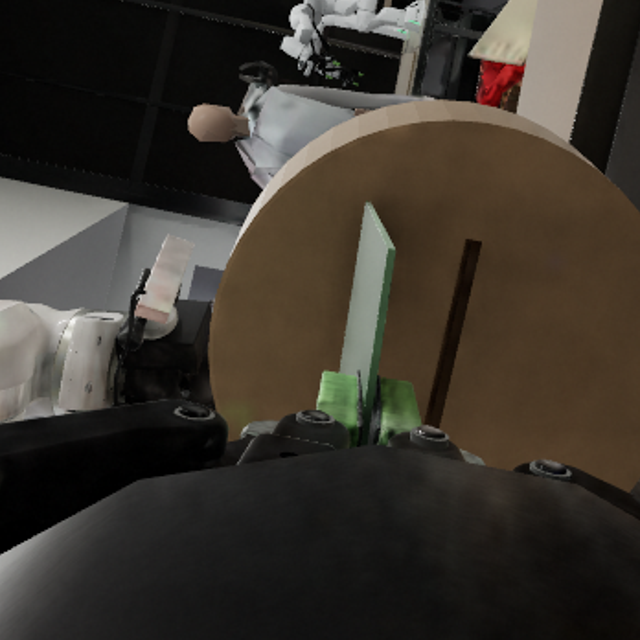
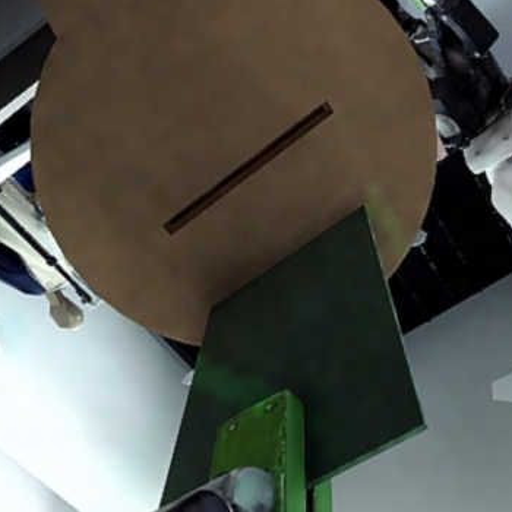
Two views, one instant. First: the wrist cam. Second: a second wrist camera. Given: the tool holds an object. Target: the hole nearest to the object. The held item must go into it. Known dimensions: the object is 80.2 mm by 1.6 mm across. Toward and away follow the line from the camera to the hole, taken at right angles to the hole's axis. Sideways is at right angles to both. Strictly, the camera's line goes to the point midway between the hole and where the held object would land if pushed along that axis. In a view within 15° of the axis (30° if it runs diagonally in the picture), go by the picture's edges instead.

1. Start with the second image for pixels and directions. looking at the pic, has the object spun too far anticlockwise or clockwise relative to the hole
anticlockwise
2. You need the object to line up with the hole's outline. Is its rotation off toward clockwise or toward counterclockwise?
It's off toward counterclockwise.
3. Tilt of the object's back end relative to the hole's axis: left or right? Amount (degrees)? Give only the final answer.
left, 13°
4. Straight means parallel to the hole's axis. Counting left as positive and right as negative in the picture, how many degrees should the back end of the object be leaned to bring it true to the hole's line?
-13°
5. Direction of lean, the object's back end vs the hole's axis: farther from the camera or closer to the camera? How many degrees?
farther, 3°
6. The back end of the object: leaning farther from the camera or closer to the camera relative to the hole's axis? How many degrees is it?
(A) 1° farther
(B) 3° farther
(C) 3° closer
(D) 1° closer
B
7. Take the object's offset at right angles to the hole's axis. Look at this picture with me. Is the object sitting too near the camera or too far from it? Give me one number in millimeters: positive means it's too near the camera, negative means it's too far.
-38 mm
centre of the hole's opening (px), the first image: (447, 356)
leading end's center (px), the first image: (349, 324)
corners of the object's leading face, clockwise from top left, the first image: (365, 201), (370, 202), (331, 454), (326, 453)
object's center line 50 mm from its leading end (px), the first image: (351, 367)
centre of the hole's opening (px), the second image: (247, 169)
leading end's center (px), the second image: (284, 259)
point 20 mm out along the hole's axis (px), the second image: (252, 177)
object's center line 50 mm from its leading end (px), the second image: (281, 328)
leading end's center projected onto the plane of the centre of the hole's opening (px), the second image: (279, 251)
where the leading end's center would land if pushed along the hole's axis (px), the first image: (349, 308)
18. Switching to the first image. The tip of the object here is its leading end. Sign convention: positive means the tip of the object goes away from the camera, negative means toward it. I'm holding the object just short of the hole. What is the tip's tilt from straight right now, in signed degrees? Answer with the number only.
14
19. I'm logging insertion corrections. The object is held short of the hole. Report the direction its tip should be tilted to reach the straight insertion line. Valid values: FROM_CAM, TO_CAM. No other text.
TO_CAM
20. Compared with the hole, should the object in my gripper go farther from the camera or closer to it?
It should go farther from the camera.
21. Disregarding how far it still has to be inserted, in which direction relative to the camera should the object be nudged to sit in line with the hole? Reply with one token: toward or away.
away
